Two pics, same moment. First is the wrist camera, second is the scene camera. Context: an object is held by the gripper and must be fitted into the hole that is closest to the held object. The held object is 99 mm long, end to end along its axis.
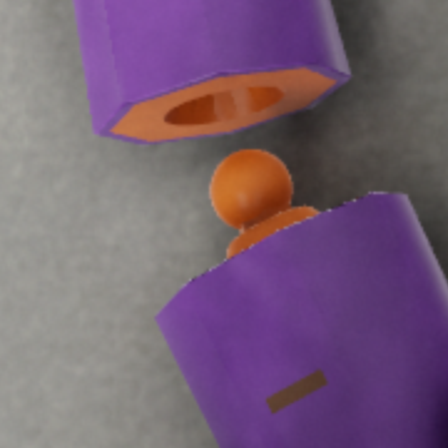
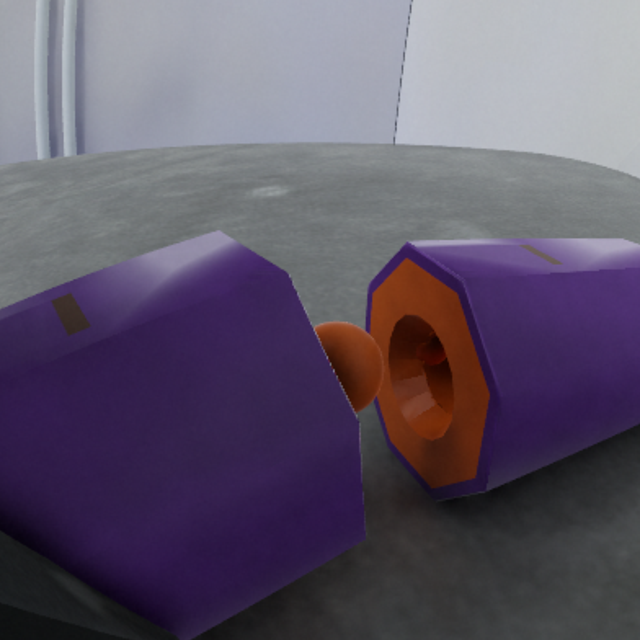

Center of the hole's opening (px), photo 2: [419, 377]
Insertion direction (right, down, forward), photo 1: [-0.25, -0.94, 0.24]
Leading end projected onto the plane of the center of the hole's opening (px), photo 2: [433, 341]
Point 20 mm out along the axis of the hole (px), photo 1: [255, 243]
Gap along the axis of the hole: 8.6 mm
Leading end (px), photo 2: [373, 353]
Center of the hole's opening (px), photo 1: [224, 105]
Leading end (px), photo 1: [234, 154]

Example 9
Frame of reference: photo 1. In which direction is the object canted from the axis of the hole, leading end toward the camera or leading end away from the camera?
Away

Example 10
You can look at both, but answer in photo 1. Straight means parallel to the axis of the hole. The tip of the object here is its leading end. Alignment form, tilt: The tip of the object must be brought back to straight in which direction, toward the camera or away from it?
The tip must be brought back 2° toward the camera.

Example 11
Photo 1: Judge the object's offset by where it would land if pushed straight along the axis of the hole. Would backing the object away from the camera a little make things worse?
No

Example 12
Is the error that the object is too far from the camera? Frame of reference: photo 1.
No
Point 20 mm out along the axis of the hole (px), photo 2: [279, 410]

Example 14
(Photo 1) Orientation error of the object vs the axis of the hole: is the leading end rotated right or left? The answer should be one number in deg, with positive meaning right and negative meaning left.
-13
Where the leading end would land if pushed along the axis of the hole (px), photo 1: [220, 94]

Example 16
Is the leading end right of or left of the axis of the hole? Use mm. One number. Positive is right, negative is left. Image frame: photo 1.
-0.2
